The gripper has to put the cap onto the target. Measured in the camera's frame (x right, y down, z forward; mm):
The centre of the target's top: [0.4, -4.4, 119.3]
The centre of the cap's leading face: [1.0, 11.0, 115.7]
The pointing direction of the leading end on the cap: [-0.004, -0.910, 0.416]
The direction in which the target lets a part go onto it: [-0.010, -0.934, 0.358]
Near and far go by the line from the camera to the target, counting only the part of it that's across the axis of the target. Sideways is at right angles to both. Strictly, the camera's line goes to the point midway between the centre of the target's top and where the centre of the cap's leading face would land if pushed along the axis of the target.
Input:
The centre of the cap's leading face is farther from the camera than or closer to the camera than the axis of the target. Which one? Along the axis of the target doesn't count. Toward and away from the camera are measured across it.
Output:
farther
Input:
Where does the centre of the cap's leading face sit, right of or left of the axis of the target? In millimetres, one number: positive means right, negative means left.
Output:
0.4
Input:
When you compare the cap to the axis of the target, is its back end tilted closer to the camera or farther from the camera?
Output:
closer
